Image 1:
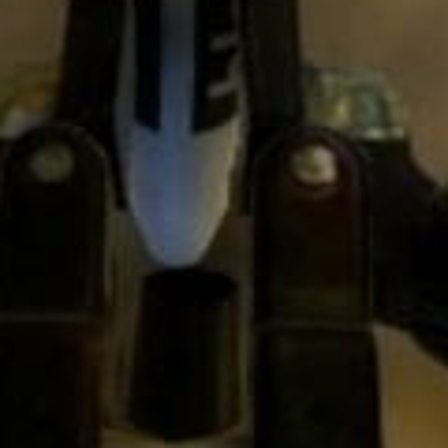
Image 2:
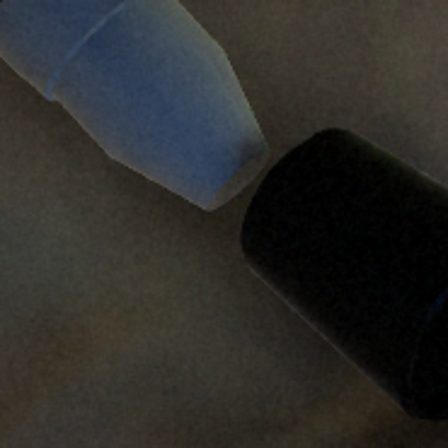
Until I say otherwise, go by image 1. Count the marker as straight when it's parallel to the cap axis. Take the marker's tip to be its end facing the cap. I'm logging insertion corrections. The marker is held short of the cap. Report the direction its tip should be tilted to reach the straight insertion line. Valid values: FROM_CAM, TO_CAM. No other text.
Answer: TO_CAM

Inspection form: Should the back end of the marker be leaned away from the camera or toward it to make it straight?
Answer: The back end should be leaned 22° away from the camera.

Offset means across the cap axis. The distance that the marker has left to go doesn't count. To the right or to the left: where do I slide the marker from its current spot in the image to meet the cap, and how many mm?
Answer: To the right, 2 mm

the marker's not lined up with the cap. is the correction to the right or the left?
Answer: to the right

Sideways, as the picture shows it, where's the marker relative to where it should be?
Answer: Too far left
